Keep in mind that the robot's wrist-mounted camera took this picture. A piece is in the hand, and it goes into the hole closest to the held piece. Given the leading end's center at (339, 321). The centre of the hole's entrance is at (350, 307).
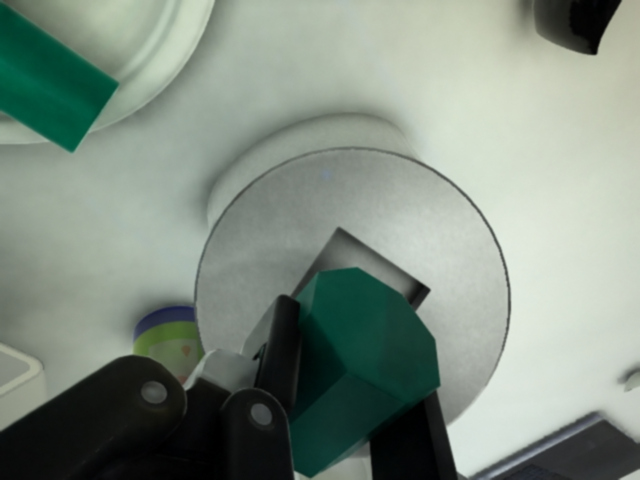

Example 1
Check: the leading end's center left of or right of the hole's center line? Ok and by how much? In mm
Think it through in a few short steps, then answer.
Leading end at (339, 321), hole at (350, 307)
Gap along the axis ≈ 22.0 mm
Pushed straight in, it lands at (339, 305)
Its miss has a component of 10.5 px left
Scale that way ≈ 2.89 px/mm
Offset = 10.5 / 2.89 = 3.6 mm
So: left, 3.6 mm
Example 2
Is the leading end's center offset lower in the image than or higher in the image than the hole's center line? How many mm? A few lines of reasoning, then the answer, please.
Leading end at (339, 321), hole at (350, 307)
Gap along the axis ≈ 22.0 mm
Pushed straight in, it lands at (339, 305)
Its miss has a component of 1.1 px up in the image
Scale that way ≈ 2.84 px/mm
Offset = 1.1 / 2.84 = 0.4 mm
So: higher, 0.4 mm
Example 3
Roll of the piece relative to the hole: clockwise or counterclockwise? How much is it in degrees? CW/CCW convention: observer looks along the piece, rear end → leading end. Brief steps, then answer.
Across its leading end, its midline runs from (313, 306) to (365, 336)
Matched to the hole, that would run from (313, 307) to (365, 335)
So it's rolled about 1° clockwise
So: clockwise, 1 degree
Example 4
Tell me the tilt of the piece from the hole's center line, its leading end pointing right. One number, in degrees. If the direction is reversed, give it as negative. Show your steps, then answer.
Leading end at (339, 321)
30 mm back along its center line: (330, 403)
If it were straight, that would be at (339, 352)
The difference has a component of 9.7 px left
At about 4.05 px/mm, that's 9.7 / 4.05 = 2.4 mm
Its rear end leans asin(2.4 / 30) = 5° that way, so its leading end points right
So: 5
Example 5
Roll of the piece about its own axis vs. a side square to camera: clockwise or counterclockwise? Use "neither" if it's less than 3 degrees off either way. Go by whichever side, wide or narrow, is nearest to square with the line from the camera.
clockwise
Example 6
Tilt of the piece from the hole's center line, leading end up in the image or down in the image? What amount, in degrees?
up, 28 degrees
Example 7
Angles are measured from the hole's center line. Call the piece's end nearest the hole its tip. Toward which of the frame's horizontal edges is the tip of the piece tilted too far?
Toward the top edge
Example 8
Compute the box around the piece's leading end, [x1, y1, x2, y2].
[280, 263, 406, 371]
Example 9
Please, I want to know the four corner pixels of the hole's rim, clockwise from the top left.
(338, 225), (431, 289), (362, 386), (270, 324)
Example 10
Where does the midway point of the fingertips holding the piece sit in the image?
(339, 355)
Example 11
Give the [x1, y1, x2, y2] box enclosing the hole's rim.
[270, 225, 431, 386]
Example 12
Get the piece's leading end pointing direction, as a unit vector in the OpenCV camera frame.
[0.11, -0.55, 0.83]
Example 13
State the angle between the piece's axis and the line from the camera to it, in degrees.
43 degrees
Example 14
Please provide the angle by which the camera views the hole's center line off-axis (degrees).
13 degrees
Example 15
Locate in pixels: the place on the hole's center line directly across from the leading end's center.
(351, 323)
